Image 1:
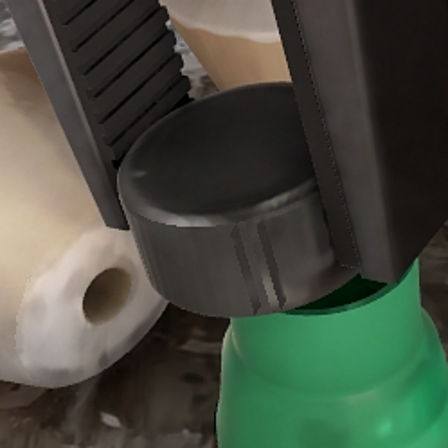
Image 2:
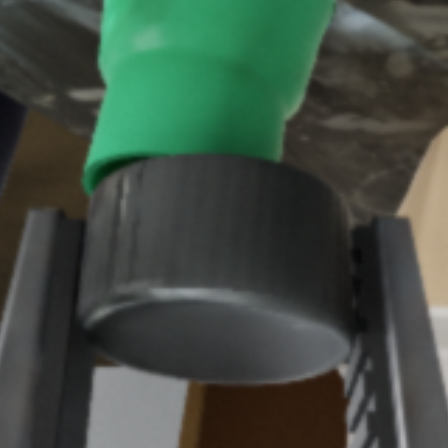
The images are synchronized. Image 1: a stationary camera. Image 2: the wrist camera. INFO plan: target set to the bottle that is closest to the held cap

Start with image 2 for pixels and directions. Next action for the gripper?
Tilt the held cap's back end 6° left, pivoting on its leading end. Move the held cap 6.1 mm left and 4.4 mm farther from the camera. Then slide it straight on.
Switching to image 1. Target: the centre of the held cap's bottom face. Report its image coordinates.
(260, 239)
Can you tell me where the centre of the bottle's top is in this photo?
(315, 250)
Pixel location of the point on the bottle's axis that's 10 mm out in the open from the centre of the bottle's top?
(308, 198)
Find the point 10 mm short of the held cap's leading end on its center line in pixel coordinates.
(245, 186)
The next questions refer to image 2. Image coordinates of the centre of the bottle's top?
(177, 200)
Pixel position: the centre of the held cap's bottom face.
(218, 214)
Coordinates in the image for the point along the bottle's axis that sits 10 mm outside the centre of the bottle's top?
(164, 268)
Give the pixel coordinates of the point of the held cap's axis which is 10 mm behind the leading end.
(216, 287)
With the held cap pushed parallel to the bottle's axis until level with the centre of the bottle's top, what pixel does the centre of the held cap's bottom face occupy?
(221, 195)
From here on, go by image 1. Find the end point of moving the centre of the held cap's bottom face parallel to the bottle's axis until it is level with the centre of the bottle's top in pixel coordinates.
(262, 253)
